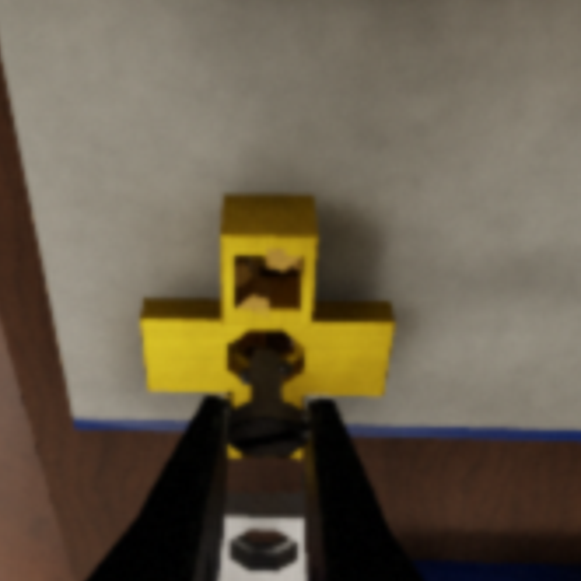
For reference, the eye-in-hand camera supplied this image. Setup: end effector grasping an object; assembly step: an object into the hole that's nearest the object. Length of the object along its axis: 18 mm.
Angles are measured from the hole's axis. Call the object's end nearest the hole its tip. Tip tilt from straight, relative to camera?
12° toward the camera.
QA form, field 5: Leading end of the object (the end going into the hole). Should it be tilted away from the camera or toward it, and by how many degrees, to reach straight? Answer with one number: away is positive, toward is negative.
12°
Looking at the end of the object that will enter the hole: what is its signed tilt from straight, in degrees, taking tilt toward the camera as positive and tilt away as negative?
12°
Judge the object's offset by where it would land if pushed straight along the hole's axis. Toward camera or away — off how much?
1.9 mm toward the camera.
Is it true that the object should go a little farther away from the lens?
Yes
